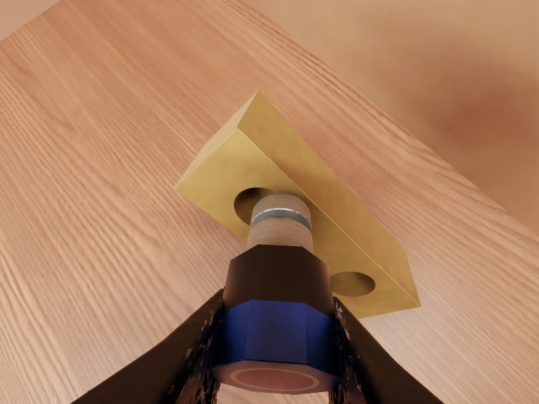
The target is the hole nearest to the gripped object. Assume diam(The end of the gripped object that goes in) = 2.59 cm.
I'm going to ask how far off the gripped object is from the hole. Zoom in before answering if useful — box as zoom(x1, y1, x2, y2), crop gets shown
zoom(100, 134, 370, 404)
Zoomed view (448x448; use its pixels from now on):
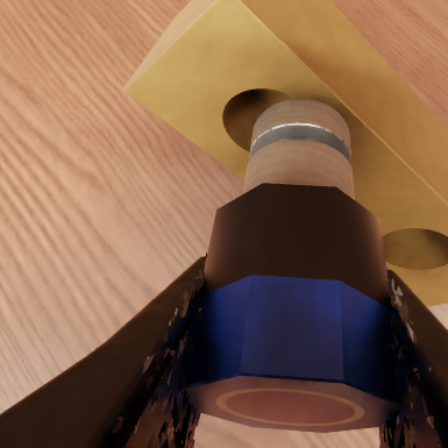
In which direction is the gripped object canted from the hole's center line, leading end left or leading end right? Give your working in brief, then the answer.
Leading end at [301, 131]
50 mm back along its center line: [292, 325]
If it were straight, that would be at [265, 319]
The difference has a component of 28.1 px right
At about 5.41 px/mm, that's 28.1 / 5.41 = 5.2 mm
Its back end leans asin(5.2 / 50) = 6° that way, so its leading end points left
Answer: left
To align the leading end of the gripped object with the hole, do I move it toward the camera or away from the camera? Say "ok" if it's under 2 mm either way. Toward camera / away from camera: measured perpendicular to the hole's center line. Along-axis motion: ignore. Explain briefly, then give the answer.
Leading end at [301, 131], hole at [269, 126]
Gap along the axis ≈ 2.4 mm
Pushed straight in, it lands at [302, 125]
Its miss has a component of 8.1 px toward the camera
Scale that way ≈ 2.54 px/mm
Offset = 8.1 / 2.54 = 3.2 mm
Answer: away
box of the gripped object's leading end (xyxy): [254, 96, 348, 162]
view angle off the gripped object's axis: 46°
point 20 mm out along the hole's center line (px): [253, 181]
